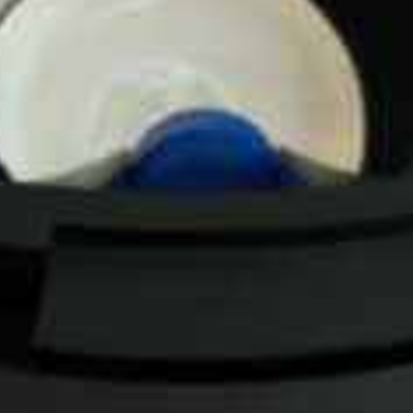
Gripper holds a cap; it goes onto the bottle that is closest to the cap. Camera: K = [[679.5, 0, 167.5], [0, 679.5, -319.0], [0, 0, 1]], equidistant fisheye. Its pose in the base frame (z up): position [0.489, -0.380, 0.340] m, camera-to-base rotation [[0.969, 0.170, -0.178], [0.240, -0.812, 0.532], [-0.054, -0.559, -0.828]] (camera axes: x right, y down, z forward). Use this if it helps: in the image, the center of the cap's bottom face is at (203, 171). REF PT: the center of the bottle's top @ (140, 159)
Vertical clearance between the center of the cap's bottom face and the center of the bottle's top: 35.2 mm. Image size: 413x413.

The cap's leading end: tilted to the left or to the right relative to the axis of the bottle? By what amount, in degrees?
left, 1 deg
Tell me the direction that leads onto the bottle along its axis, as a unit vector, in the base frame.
[0.00, 0.00, -1.00]
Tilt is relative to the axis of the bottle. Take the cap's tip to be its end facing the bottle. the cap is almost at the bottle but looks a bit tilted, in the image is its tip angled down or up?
its tip is angled up.
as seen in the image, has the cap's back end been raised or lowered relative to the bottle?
it's been lowered.
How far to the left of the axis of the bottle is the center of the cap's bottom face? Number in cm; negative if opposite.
-1.7
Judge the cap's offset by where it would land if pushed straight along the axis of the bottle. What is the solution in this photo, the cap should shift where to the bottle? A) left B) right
A
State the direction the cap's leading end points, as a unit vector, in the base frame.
[-0.08, 0.25, -0.97]
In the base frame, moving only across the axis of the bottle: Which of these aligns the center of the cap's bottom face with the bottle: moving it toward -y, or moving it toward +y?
-y
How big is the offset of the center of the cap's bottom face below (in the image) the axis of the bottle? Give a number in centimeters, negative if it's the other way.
-0.1
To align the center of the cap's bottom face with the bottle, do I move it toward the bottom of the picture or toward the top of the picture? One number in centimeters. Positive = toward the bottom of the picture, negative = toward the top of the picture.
+0.1
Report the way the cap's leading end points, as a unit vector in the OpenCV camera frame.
[0.04, 0.33, 0.94]
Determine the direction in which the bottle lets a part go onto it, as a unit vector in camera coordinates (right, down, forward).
[0.05, 0.56, 0.83]
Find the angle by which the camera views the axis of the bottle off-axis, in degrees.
8 deg
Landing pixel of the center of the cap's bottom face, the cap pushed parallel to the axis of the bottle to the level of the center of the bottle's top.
(204, 156)
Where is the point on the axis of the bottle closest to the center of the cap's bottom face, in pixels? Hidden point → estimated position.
(125, 175)
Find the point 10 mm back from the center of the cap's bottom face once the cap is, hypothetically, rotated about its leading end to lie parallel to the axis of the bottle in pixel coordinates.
(203, 177)
